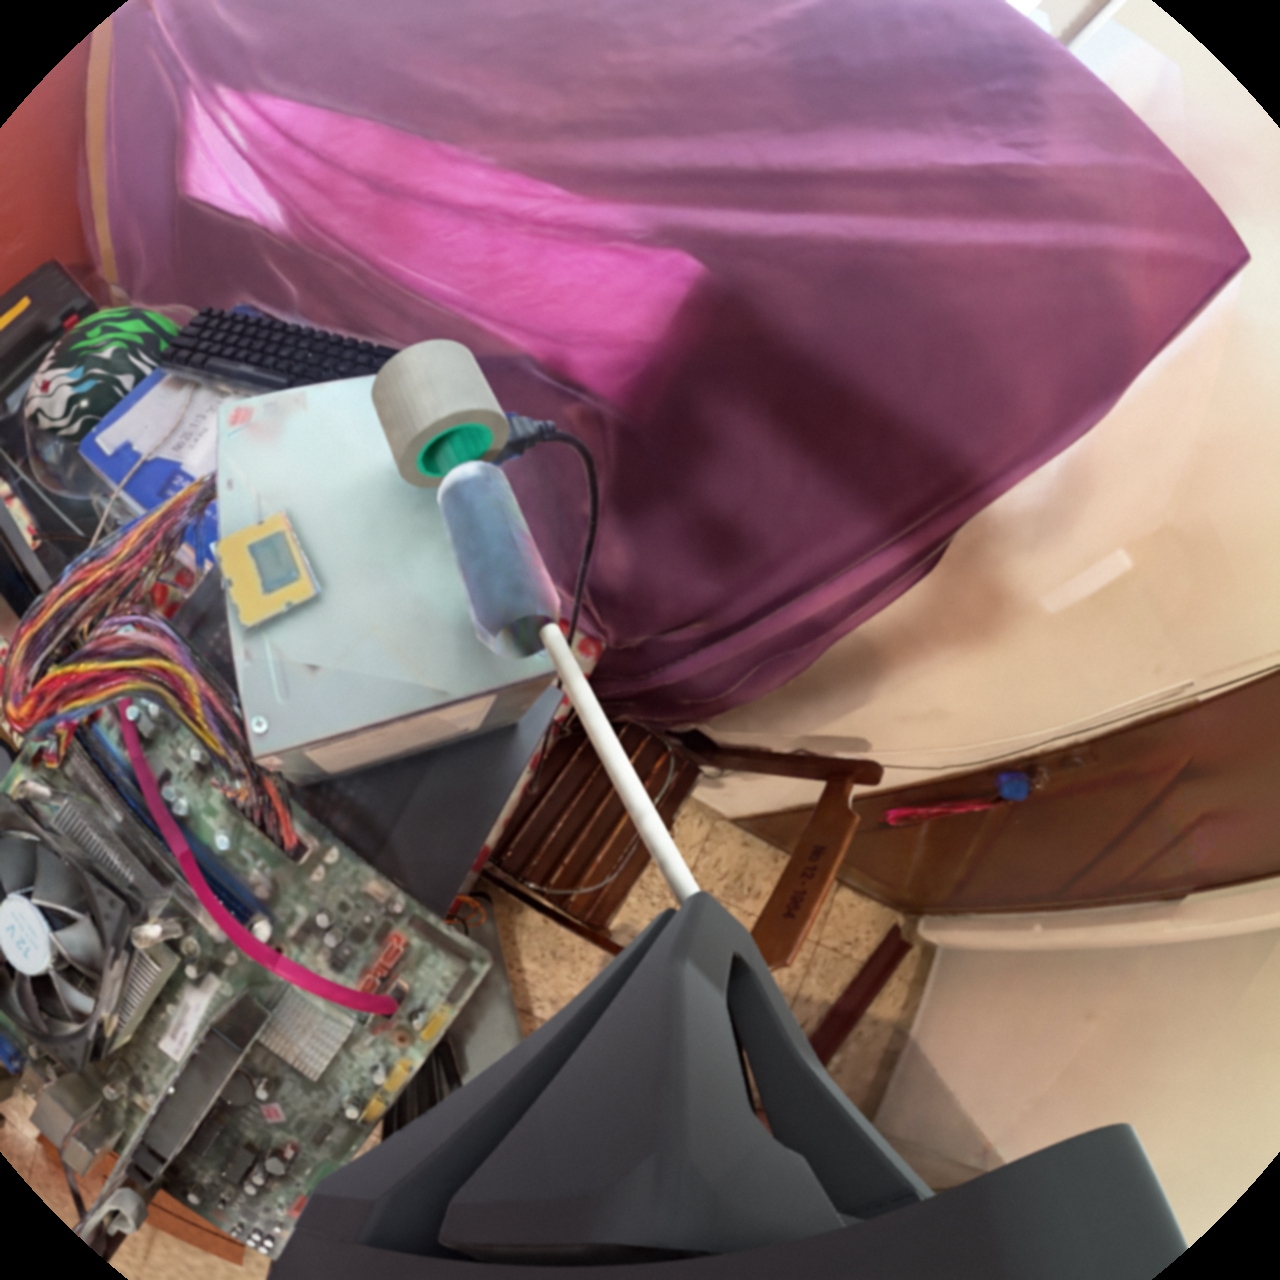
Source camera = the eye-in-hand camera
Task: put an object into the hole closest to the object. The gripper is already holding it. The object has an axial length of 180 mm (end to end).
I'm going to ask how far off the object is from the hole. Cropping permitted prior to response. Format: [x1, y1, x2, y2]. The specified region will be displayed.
[310, 390, 630, 710]
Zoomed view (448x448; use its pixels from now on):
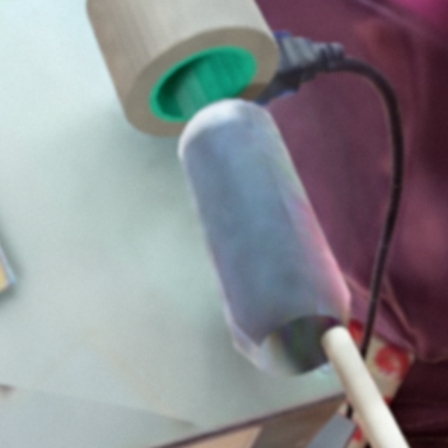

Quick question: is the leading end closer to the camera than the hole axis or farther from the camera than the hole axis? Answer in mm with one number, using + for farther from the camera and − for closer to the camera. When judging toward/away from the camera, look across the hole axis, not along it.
-0.5

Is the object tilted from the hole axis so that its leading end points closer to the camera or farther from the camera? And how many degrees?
farther, 22.3°

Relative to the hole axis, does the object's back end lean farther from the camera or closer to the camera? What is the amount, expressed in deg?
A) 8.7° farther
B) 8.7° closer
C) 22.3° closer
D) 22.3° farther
C

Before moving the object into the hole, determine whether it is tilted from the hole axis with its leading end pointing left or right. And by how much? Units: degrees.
right, 2.5°

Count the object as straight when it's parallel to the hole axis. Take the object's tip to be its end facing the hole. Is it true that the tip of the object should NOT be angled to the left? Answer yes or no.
no

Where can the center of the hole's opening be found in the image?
[203, 85]

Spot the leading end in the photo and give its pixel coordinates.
[223, 130]

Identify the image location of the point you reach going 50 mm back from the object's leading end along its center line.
[286, 287]

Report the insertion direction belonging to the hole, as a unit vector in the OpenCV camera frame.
[-0.48, -0.87, 0.15]

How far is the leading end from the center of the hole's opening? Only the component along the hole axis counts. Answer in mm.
13.9 mm

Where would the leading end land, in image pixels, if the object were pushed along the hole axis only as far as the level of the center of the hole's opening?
[202, 84]

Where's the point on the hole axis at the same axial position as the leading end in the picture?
[224, 131]

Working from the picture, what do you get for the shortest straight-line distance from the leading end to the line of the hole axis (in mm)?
0.5 mm
